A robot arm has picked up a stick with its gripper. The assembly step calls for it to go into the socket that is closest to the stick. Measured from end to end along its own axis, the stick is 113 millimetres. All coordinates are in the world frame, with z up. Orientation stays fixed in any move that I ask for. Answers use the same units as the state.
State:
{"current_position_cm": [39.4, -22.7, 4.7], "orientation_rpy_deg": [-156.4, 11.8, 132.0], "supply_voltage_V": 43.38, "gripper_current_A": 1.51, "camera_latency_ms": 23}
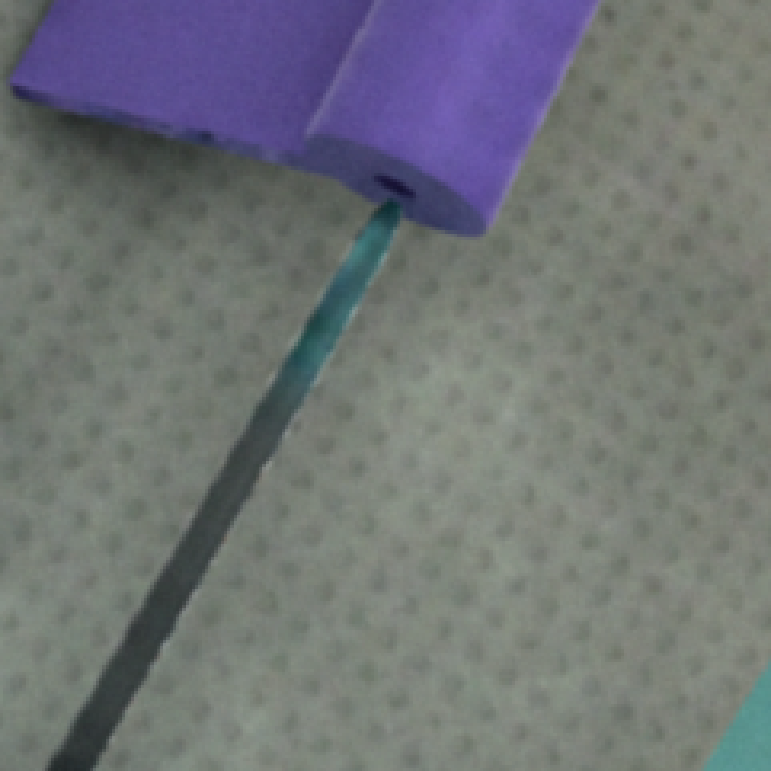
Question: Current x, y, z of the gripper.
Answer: [39.4, -22.7, 4.7]
